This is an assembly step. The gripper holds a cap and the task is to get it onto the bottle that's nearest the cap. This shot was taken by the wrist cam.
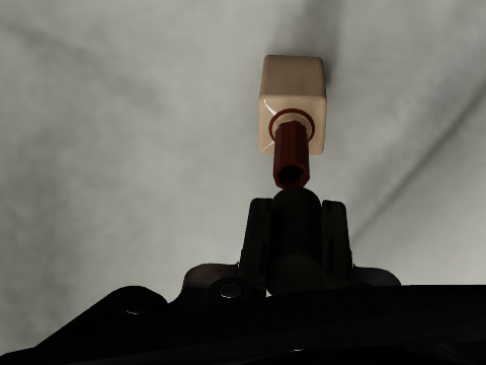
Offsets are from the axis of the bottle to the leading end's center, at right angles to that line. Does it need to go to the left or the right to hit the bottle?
left
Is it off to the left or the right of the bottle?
right
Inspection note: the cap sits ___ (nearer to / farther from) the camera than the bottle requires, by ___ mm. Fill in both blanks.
Farther from, 4.6 mm
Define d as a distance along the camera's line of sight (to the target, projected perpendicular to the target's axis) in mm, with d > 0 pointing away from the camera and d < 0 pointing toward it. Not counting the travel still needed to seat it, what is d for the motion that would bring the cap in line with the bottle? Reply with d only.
-4.6
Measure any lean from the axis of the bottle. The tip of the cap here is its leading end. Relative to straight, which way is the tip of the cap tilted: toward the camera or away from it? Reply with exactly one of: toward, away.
away
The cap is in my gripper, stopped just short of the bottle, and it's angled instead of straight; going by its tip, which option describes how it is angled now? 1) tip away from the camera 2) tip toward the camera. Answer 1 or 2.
1
